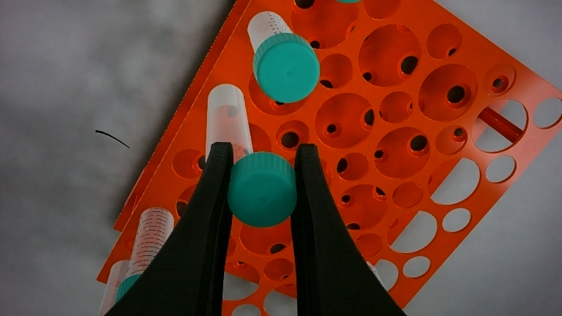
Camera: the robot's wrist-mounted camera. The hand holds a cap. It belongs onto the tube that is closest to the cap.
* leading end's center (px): [262, 182]
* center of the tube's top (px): [230, 163]
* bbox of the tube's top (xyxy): [205, 141, 254, 184]
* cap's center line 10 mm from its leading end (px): [262, 199]
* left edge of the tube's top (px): [205, 167]
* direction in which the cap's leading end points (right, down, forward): [-0.03, -0.43, 0.90]
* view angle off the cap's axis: 28.7°
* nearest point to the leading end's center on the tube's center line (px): [232, 190]
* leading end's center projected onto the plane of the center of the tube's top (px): [257, 156]
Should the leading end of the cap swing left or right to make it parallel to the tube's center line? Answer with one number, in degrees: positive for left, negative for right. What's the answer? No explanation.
5.6
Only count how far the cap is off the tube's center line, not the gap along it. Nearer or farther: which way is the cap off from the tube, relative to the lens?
Nearer
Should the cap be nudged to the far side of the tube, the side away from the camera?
Yes
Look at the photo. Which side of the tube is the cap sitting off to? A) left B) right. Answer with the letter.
B
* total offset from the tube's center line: 9.7 mm
